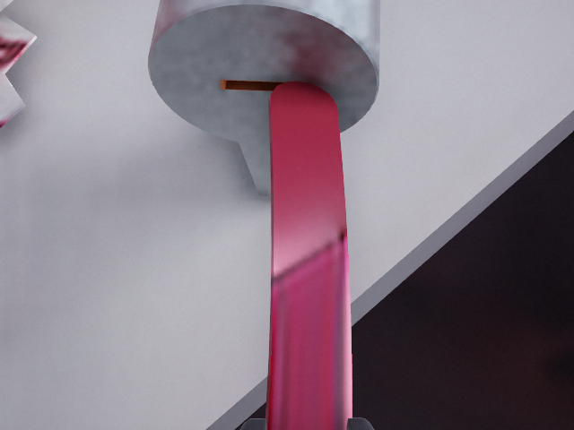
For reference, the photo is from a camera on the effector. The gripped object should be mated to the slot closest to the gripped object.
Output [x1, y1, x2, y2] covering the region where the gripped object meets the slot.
[180, 50, 450, 320]
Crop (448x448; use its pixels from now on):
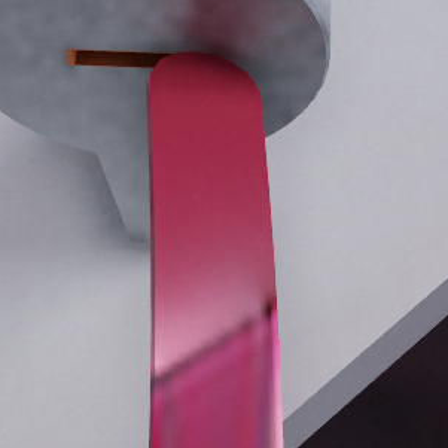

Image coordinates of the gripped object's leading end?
[206, 56]

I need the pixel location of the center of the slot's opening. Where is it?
[137, 59]

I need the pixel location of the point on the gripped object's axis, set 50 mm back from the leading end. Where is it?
[206, 426]

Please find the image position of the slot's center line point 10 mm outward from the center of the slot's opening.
[130, 123]

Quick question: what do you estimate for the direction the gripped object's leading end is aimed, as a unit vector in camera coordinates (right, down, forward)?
[0.01, -0.90, 0.44]

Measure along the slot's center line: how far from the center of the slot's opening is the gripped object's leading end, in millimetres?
0.3 mm

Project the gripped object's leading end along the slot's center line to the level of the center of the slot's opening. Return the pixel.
[206, 55]

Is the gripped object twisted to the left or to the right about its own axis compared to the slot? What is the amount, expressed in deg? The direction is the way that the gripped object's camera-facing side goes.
right, 21 deg

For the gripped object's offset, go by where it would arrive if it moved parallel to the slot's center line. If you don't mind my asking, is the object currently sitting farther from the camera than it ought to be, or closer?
closer

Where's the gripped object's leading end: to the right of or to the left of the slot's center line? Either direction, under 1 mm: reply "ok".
right

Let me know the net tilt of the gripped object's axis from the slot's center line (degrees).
3 deg
